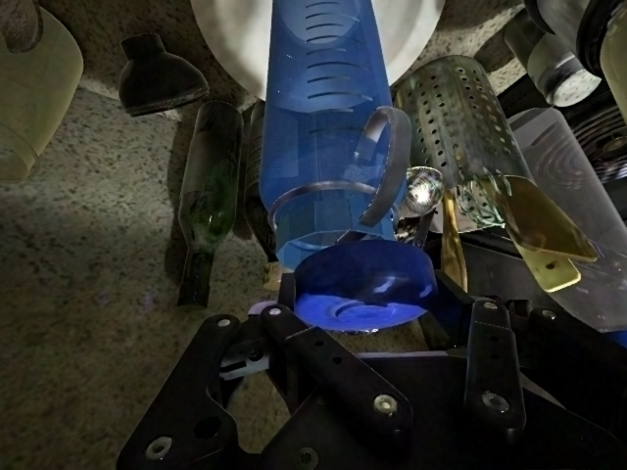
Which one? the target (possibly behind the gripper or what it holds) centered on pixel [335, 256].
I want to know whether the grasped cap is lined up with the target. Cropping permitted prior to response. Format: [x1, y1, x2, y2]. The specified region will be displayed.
[160, 60, 510, 410]
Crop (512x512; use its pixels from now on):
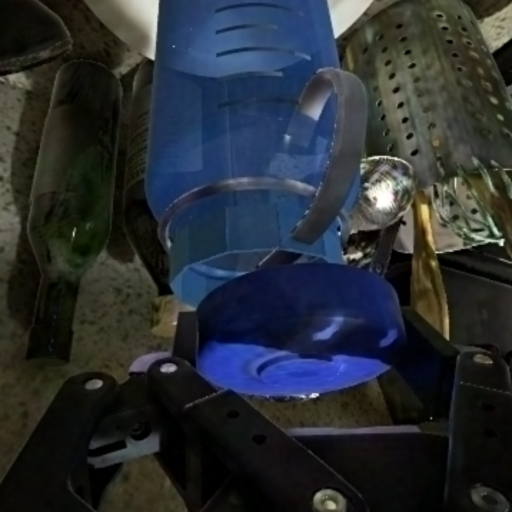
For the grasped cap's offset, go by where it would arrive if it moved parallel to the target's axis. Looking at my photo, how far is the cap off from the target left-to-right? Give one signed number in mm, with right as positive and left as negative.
+13.4 mm
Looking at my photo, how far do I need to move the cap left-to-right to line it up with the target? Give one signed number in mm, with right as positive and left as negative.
-13.4 mm
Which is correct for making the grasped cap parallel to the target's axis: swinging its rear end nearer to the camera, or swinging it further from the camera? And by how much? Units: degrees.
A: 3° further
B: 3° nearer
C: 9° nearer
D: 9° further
D
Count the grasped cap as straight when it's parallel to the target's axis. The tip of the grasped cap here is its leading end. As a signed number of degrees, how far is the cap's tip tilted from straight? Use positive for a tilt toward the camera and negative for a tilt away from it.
-9°
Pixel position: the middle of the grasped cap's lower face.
(294, 313)
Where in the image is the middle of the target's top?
(256, 287)
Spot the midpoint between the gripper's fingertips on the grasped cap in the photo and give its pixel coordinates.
(290, 322)
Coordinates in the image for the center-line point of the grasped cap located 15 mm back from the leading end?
(299, 351)
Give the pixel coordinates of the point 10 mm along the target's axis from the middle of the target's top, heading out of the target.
(258, 312)
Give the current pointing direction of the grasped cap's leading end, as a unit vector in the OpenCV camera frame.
[-0.03, -0.82, 0.57]
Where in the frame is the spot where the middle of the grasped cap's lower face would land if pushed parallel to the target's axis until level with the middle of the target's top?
(291, 284)
